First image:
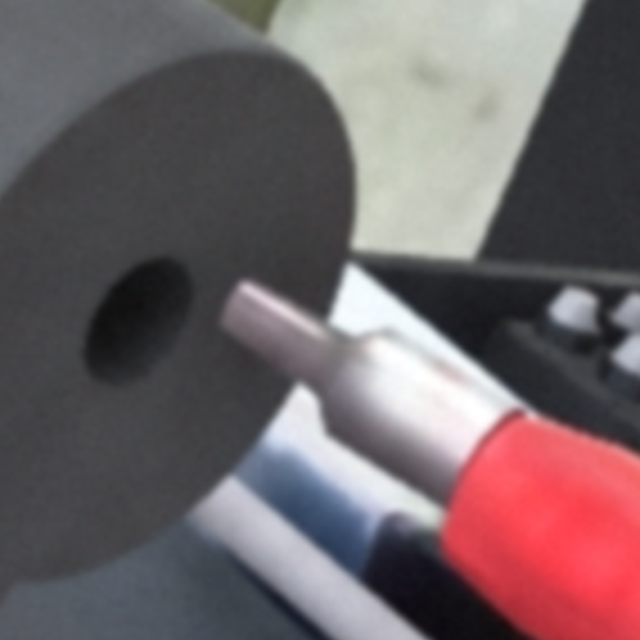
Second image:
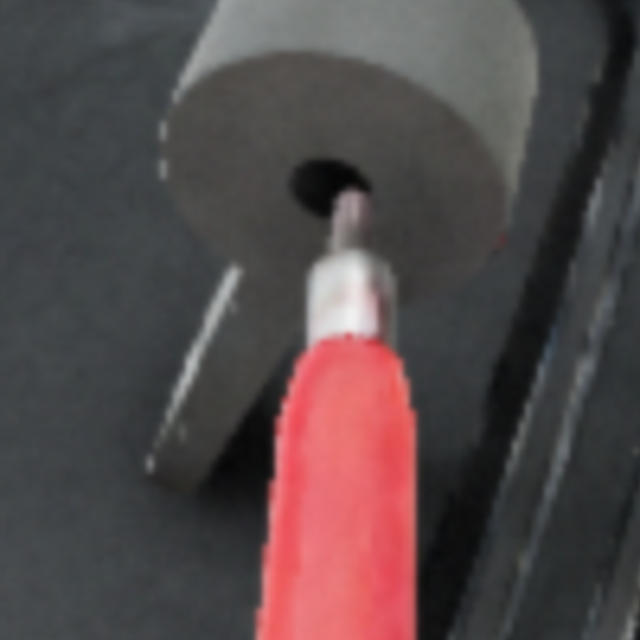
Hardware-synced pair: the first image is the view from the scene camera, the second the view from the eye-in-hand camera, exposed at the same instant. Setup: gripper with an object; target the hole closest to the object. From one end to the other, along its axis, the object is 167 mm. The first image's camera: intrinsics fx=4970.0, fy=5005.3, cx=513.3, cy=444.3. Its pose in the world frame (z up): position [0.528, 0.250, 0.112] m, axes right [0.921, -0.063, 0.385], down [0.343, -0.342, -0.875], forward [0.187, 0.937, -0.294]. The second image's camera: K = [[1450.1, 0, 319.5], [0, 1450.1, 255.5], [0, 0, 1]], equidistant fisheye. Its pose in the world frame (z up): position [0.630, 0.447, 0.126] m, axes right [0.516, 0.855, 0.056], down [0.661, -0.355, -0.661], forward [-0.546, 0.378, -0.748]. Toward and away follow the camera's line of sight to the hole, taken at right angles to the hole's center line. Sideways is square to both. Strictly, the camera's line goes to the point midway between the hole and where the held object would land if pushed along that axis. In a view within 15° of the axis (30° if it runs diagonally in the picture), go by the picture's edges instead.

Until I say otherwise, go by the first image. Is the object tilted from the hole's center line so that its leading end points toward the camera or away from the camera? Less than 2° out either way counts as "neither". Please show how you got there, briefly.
Leading end at x=237, y=305
20 mm back along its center line: x=545, y=489
If it were straight, that would be at x=505, y=493
The difference has a component of 37.1 px away from the camera
At about 10.26 px/mm, that's 37.1 / 10.26 = 3.6 mm
Its rear end leans asin(3.6 / 20) = 10° that way, so its leading end points toward the camera
Answer: toward
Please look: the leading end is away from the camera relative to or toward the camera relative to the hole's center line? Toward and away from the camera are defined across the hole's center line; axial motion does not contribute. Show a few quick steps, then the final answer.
The first image: leading end at x=237, y=305, hole at x=138, y=321
The second image: leading end at x=354, y=201, hole at x=330, y=190
Let g be the gap along the axis, d the offset away from the first image's camera, and s the offset downward in the first image
s ≈ -3.7 mm
In the first image it looks 3.7 mm out along the axis: 0.81 g + 0.59 d + 0.01 s = 3.7
In the second image it looks 2.2 mm across the axis (right is positive): 0.98 d - 0.21 s = 2.2
Solving: g = 3.6 mm, d = 1.5 mm
Answer: away
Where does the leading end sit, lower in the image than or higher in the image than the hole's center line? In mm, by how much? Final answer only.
higher, 3.7 mm
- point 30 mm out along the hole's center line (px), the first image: x=541, y=611
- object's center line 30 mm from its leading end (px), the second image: x=344, y=502
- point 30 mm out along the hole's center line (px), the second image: x=241, y=464
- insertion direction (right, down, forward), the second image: [0.23, -0.72, 0.65]
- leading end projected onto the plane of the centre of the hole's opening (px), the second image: x=363, y=173
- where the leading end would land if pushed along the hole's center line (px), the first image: x=192, y=273
